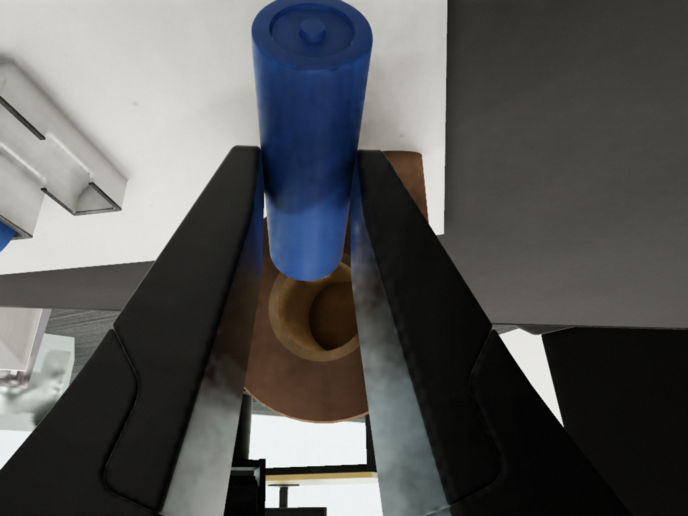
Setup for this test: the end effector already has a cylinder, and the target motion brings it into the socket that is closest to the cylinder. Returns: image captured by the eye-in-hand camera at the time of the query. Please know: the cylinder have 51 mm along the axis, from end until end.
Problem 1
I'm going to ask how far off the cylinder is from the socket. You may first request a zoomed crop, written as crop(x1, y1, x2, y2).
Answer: crop(40, 80, 440, 480)
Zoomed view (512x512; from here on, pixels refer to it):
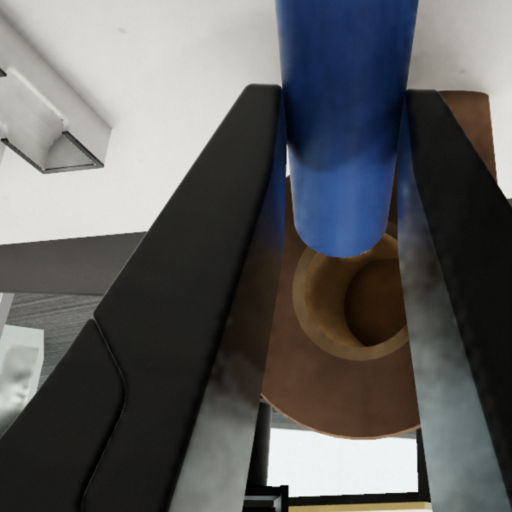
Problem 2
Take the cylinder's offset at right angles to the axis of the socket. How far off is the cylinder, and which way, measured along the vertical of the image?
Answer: 9.1 mm toward the top
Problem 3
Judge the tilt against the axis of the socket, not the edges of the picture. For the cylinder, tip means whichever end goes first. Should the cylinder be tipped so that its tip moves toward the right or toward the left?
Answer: Its tip should move toward the right.
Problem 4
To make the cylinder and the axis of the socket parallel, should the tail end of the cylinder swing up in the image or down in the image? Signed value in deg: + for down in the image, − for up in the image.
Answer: 19
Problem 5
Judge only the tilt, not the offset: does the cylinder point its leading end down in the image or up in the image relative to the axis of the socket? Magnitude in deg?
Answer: 19 degrees down
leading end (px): (341, 220)
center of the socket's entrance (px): (360, 286)
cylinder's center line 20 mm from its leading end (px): (343, 141)
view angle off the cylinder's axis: 32 degrees
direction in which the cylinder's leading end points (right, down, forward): [-0.08, 0.52, 0.85]
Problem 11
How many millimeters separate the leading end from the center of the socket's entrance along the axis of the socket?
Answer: Can't tell exactly from nearly end-on: probably 7 to 20 mm. A side view would help.
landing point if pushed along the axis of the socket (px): (358, 236)
